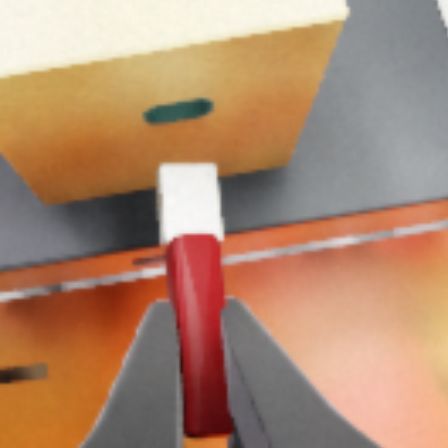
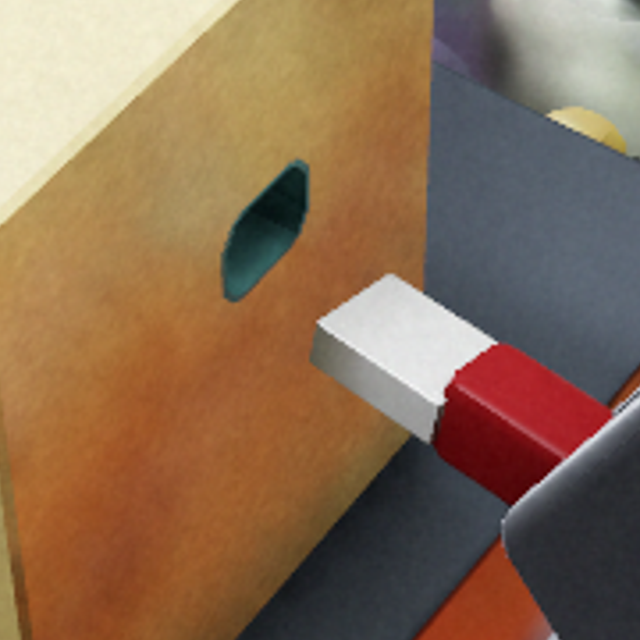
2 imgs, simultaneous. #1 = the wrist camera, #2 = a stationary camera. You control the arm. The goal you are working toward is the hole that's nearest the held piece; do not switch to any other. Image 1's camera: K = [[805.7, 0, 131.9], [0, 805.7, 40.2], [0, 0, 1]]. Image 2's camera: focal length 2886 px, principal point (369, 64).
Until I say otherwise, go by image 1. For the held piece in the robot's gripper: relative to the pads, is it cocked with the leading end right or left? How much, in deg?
0°
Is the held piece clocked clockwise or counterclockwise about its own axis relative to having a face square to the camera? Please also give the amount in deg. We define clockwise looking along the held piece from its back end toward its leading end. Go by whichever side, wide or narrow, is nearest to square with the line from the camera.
Can't tell exactly from this view: probably between 25° clockwise and 3° counterclockwise. A closer look or another angle would help.
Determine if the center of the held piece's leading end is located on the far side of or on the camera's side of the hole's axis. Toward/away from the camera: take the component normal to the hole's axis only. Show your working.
Image 1: leading end at (185, 167), hole at (178, 112)
Image 2: leading end at (348, 316), hole at (266, 231)
Let g be the gap along the axis, d the offset away from image 1's camera, and s the offset to the right in image 1
s ≈ -0.4 mm
In image 1 it looks 7.7 mm out along the axis: 0.95 g + 0.31 d = 7.7
In image 2 it looks 2.4 mm across the axis (down is positive): 0.55 d - 0.83 s = 2.4
Solving: g = 6.9 mm, d = 3.8 mm
Answer: Far side
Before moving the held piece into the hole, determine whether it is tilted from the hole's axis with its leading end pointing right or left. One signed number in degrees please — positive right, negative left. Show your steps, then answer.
Leading end at (185, 167)
30 mm back along its center line: (204, 401)
If it were straight, that would be at (227, 399)
The difference has a component of 23.0 px left
At about 8.0 px/mm, that's 23.0 / 8.0 = 2.9 mm
Its back end leans asin(2.9 / 30) = 6° that way, so its leading end points right
Answer: 6
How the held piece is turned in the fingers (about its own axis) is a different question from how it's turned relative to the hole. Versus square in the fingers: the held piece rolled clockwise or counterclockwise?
Clockwise
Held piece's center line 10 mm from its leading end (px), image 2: (466, 394)
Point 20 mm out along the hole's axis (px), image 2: (519, 367)
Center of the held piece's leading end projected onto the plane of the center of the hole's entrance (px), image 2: (265, 270)
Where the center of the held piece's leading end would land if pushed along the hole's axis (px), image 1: (177, 120)
